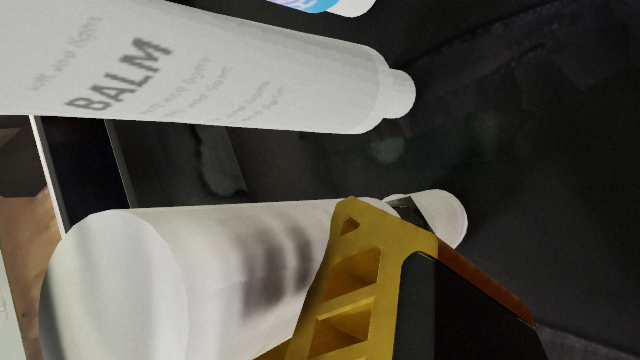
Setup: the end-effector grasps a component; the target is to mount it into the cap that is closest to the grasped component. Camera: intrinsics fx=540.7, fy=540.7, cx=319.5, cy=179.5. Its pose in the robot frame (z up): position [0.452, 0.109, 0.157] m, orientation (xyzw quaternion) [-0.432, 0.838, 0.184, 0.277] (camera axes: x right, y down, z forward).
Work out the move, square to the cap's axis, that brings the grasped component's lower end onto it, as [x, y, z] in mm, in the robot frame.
[0.0, 0.0, 0.0]
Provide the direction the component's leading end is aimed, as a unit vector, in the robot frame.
[0.05, 0.14, -0.99]
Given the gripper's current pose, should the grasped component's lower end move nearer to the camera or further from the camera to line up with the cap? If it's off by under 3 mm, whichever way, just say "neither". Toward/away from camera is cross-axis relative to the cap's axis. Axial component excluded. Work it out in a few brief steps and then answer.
Leading end at (398, 233), cap at (401, 232)
Gap along the axis ≈ 1.9 mm
Pushed straight in, it lands at (401, 232)
Its miss has a component of 0.1 px further from the camera
Scale that way ≈ 2.8 px/mm
Offset = 0.1 / 2.8 = 0.0 mm
So: neither
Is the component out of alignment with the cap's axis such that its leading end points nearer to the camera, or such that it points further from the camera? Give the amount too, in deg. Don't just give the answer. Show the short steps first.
If it were straight, the component would be seen about 32° from end-on
It's seen about 23° from end-on
Its rear end leans 32 - 23 = 9° nearer to the camera, so its leading end points further from the camera
So: further, 9 degrees
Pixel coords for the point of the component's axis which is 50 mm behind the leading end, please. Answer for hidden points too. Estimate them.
(315, 258)
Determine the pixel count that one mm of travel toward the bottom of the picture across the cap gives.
3.3
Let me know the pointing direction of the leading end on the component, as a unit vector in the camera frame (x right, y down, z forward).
[0.50, -0.03, 0.86]
